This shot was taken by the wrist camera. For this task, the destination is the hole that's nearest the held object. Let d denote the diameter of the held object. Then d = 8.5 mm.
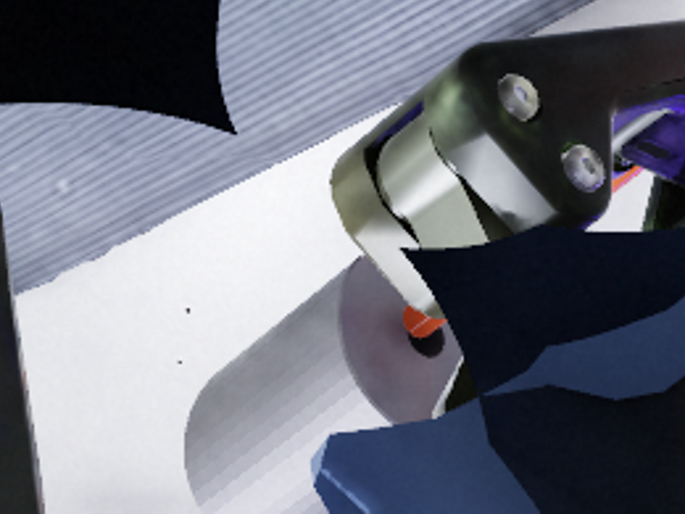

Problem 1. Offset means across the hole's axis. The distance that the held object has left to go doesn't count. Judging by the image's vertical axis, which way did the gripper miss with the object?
Up
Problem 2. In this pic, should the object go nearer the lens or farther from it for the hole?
Farther
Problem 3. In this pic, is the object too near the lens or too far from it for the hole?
Too near
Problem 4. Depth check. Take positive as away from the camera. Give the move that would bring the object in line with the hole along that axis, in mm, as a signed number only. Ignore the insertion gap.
+1.8
